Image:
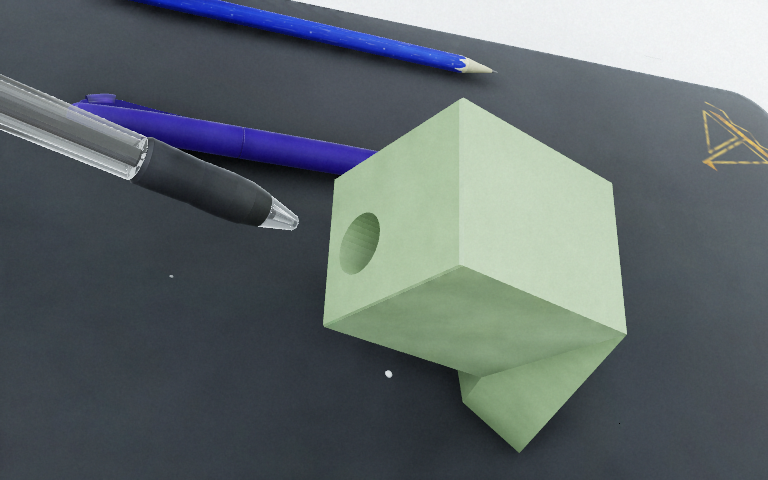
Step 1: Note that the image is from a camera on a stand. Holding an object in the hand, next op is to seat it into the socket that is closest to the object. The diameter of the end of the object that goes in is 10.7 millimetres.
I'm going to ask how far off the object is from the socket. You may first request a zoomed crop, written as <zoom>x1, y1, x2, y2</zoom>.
<zoom>140, 10, 480, 350</zoom>
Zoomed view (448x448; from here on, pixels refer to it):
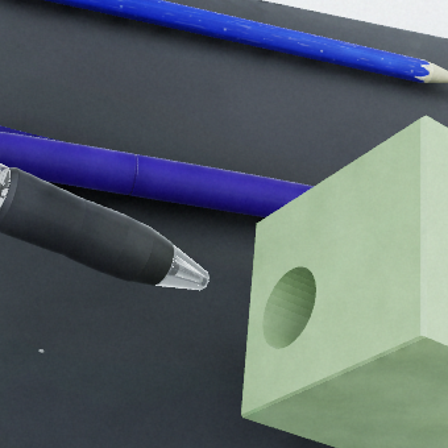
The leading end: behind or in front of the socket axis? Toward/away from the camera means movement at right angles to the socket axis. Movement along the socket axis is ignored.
behind
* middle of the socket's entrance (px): [288, 307]
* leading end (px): [204, 281]
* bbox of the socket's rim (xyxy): [262, 266, 316, 348]
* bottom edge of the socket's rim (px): [272, 347]
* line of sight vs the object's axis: 63 degrees
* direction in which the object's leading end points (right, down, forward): [0.77, 0.33, 0.55]
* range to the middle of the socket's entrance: 19.5 cm
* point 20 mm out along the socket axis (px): [195, 270]
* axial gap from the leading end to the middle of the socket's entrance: 13.6 mm
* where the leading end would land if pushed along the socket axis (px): [264, 305]
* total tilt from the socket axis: 1 degree
